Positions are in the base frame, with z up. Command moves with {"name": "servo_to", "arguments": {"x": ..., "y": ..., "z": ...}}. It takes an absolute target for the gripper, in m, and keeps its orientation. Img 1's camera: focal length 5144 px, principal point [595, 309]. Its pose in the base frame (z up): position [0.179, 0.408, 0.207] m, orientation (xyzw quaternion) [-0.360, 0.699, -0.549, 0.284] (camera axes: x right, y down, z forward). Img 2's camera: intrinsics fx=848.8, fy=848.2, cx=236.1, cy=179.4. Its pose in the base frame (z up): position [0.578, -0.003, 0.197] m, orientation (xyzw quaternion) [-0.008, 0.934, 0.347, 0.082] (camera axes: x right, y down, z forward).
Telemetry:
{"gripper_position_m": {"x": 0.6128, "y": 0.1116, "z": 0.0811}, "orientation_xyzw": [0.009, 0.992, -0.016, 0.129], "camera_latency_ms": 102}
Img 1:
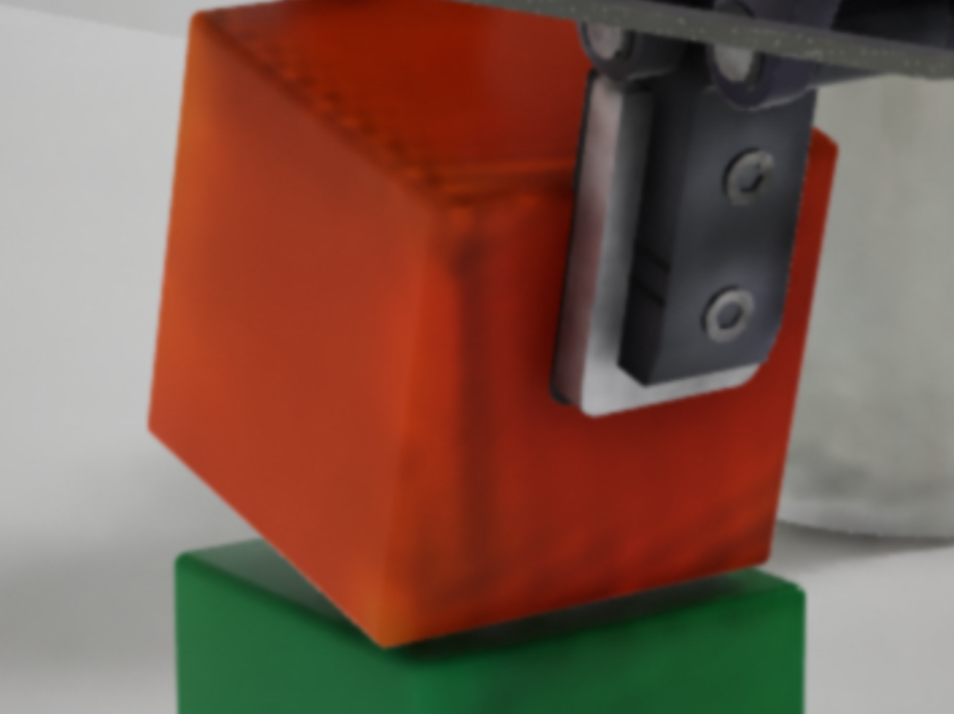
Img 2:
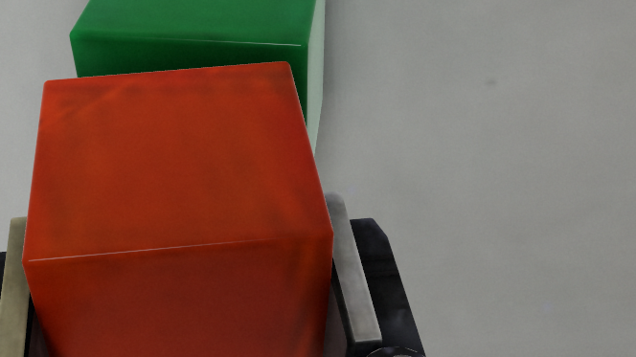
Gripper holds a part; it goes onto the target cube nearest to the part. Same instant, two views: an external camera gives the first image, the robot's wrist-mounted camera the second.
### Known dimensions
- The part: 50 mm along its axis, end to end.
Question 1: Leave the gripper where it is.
{"name": "servo_to", "arguments": {"x": 0.6128, "y": 0.1116, "z": 0.0811}}
